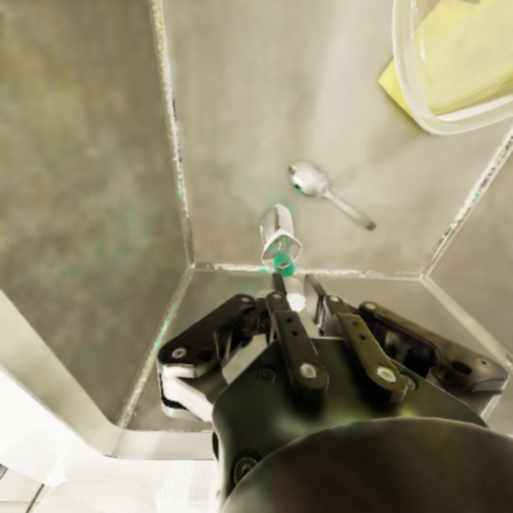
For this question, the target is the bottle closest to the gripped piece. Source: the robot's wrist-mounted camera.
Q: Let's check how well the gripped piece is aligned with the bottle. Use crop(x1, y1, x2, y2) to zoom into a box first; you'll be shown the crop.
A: crop(220, 220, 330, 330)
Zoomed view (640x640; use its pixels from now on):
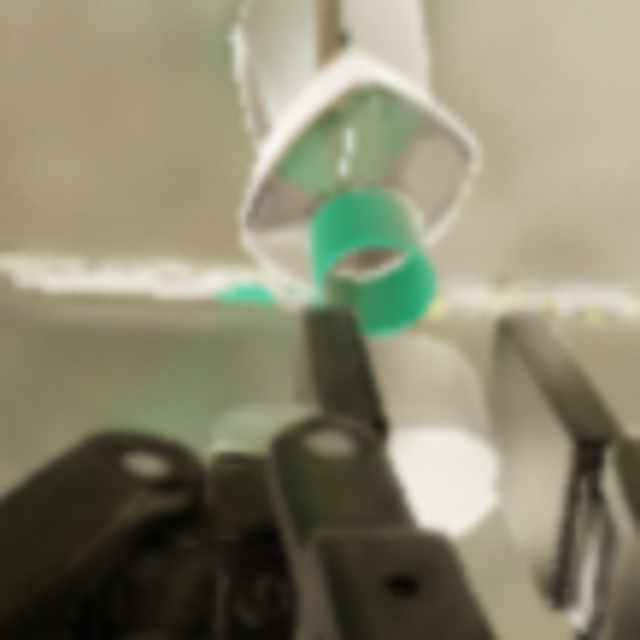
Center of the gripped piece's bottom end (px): (396, 396)
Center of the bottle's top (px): (375, 290)
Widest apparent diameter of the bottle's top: 122 px
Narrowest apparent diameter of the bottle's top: 95 px
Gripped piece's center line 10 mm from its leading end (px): (408, 446)
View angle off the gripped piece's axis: 44°
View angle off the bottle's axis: 38°
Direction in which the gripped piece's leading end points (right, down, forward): [-0.03, -0.56, 0.83]
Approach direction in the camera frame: [-0.01, -0.56, 0.83]
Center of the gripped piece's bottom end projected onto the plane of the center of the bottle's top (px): (372, 275)
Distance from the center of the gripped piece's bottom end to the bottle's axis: 3.2 mm
